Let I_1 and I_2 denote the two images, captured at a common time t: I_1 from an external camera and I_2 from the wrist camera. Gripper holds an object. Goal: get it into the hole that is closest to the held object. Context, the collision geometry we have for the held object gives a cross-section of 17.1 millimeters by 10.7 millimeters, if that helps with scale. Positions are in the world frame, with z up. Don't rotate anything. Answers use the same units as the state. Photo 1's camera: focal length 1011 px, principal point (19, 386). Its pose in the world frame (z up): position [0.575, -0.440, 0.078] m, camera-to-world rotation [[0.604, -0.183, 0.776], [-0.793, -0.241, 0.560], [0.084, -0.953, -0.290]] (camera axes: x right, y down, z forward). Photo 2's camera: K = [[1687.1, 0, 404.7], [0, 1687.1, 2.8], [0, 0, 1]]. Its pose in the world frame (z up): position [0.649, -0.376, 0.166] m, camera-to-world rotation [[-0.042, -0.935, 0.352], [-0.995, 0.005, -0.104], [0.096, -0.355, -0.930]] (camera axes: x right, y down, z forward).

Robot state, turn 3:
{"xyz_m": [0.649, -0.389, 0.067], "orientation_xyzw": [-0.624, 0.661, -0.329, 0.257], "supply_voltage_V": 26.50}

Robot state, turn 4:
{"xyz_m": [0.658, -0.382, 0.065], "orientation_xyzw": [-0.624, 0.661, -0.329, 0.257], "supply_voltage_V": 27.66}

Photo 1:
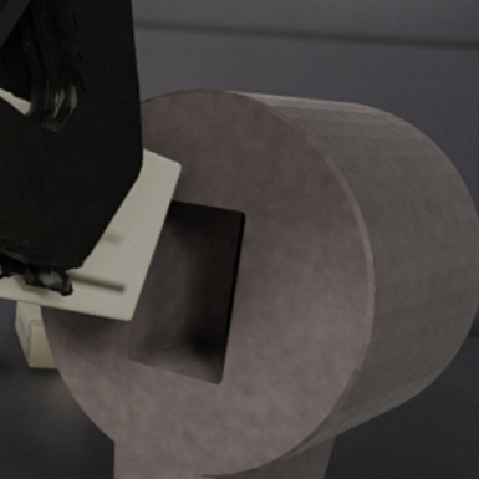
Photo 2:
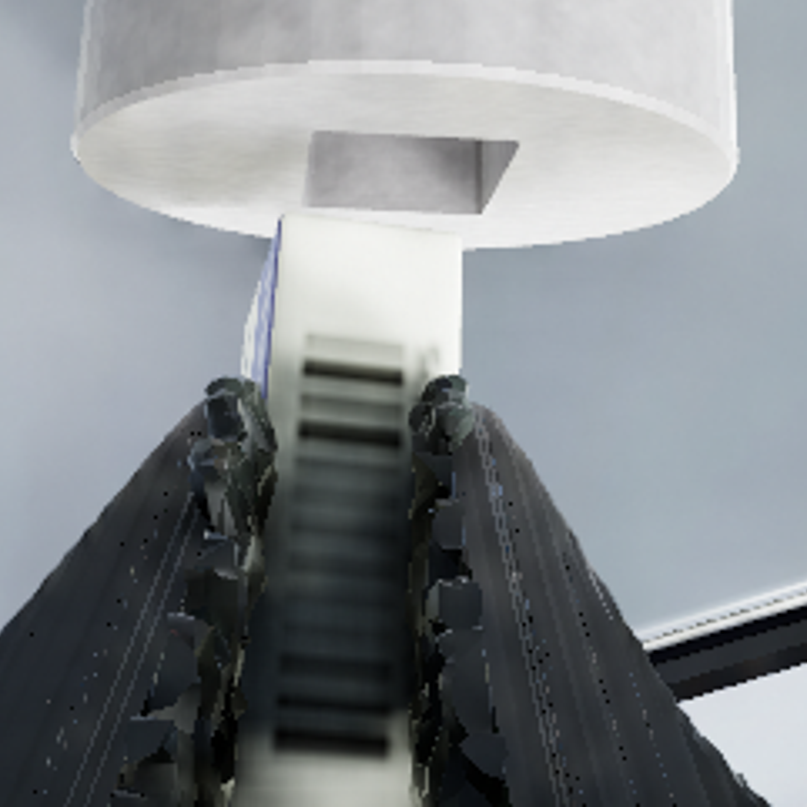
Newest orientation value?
[-0.624, 0.661, -0.329, 0.257]
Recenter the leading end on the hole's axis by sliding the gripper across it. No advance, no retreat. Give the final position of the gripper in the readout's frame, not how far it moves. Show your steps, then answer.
Now at [0.658, -0.382, 0.065]
Move by [0.000, -0.004, -0.006]
x: 0.658 + 0.000 = 0.658
y: -0.382 - 0.004 = -0.386
z: 0.065 - 0.006 = 0.059
Final answer: [0.658, -0.386, 0.059]
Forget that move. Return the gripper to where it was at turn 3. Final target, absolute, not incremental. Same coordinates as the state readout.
[0.649, -0.389, 0.067]
